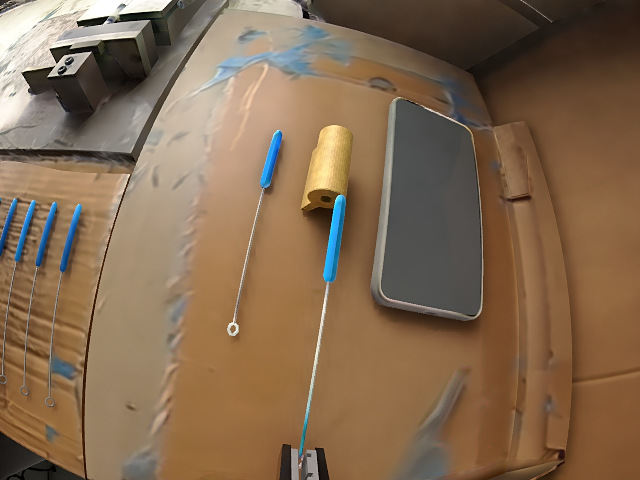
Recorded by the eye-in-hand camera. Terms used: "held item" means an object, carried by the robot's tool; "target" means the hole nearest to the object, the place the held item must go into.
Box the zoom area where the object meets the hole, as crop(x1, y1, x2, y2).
crop(300, 160, 400, 260)
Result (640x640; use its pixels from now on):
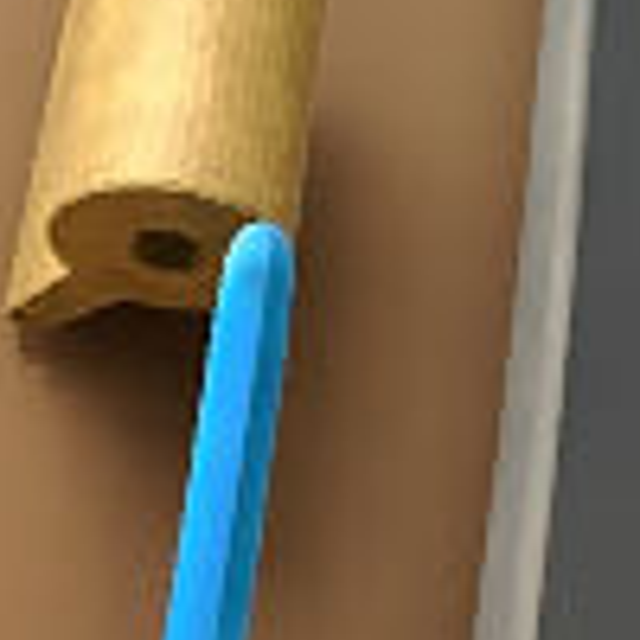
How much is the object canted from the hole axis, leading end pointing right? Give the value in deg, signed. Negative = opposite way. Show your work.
Leading end at (265, 230)
30 mm back along its center line: (213, 580)
If it were straight, that would be at (214, 585)
The difference has a component of 1.8 px left
At about 13.71 px/mm, that's 1.8 / 13.71 = 0.1 mm
Its tail end leans asin(0.1 / 30) = 0° that way
=> 0
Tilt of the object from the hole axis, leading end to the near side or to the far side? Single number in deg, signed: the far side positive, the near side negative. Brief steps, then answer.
If it were straight, the object would be seen about 60° from end-on
It's seen about 58° from end-on
Its tail end leans 60 - 58 = 2° to the near side, so its leading end points to the far side
=> 2
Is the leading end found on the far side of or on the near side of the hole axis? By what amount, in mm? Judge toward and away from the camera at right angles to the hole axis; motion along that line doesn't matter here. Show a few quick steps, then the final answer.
Leading end at (265, 230), hole at (168, 251)
Gap along the axis ≈ 1.4 mm
Pushed straight in, it lands at (267, 216)
Its miss has a component of 50.2 px to the near side
Scale that way ≈ 5.99 px/mm
Offset = 50.2 / 5.99 = 8.4 mm
=> 8.4 mm to the near side
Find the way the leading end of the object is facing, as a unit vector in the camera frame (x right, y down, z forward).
[0.16, -0.91, 0.38]
